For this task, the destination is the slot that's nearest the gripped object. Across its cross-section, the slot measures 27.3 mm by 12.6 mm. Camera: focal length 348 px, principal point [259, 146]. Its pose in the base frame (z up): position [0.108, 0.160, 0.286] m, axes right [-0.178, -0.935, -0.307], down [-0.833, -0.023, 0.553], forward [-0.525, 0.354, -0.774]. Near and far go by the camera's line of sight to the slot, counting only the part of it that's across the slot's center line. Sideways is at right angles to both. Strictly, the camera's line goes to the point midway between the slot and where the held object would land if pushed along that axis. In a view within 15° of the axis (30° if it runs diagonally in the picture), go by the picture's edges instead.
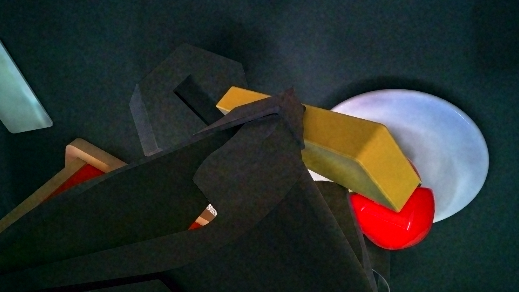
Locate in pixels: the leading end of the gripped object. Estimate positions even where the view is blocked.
[242, 115]
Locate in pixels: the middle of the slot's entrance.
[202, 103]
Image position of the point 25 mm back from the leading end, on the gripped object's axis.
[275, 127]
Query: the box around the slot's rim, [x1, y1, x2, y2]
[172, 73, 230, 131]
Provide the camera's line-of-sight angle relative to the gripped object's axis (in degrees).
31
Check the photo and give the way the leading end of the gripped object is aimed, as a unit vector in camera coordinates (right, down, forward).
[-0.52, -0.26, 0.81]
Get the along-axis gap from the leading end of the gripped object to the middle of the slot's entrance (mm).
27.3
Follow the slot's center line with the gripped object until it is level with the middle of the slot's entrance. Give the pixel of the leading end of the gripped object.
[222, 124]
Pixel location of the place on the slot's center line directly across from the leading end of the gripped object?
[219, 89]
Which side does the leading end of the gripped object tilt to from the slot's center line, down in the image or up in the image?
Up
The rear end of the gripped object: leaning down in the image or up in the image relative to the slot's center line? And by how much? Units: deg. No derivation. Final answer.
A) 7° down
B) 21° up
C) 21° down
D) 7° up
C
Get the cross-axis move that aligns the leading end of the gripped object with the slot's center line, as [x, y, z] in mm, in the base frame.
[11.8, 7.7, -0.3]
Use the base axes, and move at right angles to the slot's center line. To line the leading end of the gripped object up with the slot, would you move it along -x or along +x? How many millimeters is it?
11.8 mm +x
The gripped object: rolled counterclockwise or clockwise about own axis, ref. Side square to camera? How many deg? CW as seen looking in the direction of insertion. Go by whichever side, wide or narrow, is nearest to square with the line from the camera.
21° clockwise
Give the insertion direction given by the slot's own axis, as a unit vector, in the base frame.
[-0.47, 0.71, -0.53]
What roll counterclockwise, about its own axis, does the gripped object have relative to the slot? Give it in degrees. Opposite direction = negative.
7
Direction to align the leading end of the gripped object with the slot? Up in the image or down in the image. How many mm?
13.8 mm up
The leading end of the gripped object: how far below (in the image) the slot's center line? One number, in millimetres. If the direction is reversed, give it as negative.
13.8
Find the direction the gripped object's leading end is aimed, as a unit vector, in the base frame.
[-0.12, 0.78, -0.61]
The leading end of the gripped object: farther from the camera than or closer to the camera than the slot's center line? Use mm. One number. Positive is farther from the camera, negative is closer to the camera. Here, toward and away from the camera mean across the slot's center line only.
3.0
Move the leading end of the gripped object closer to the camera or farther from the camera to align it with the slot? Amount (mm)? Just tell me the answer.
3.0 mm closer
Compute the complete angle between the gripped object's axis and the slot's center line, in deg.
21
